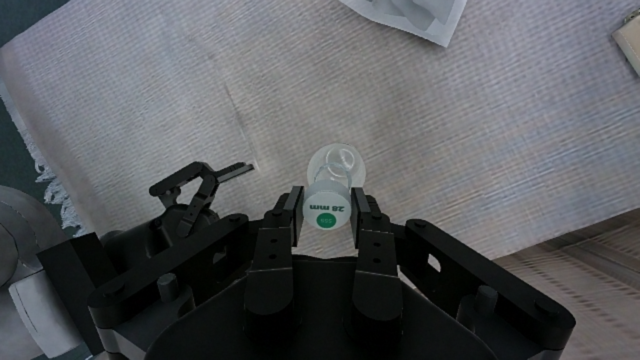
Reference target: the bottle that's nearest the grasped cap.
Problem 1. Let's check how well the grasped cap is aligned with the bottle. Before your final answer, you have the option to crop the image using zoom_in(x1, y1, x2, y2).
zoom_in(270, 130, 370, 230)
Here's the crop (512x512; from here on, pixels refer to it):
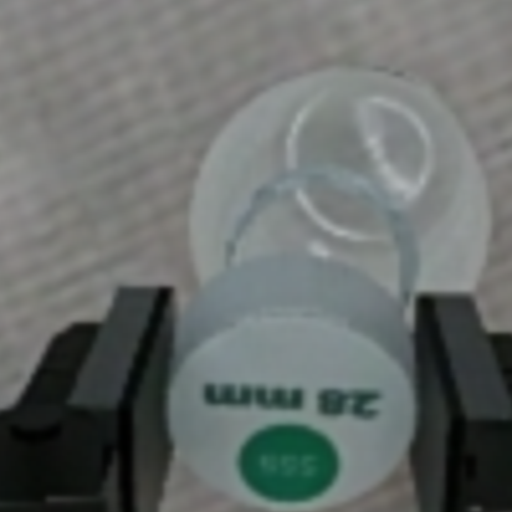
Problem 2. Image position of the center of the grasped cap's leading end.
[292, 355]
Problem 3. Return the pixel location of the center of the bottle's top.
[313, 278]
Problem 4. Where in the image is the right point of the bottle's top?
[400, 280]
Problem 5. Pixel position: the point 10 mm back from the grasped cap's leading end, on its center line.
[291, 402]
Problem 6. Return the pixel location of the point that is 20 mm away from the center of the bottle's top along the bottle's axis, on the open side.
[303, 299]
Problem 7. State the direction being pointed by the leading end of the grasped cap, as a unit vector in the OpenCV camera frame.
[0.04, -0.51, 0.86]
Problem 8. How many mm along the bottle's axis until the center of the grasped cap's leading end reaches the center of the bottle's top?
Unclear from nearly end-on: probably 17 to 37 mm. A look from the side would help.
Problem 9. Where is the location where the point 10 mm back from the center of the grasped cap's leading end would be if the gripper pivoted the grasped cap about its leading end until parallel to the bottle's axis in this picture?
[285, 372]
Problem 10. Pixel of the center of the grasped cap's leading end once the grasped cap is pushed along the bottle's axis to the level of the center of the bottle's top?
[312, 310]
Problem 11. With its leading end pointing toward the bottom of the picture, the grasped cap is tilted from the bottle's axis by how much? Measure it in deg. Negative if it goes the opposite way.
-23
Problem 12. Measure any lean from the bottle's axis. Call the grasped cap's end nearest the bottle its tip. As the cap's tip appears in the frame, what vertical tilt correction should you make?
Tip tilted down
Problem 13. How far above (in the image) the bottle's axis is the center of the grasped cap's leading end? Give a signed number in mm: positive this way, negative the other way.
-5
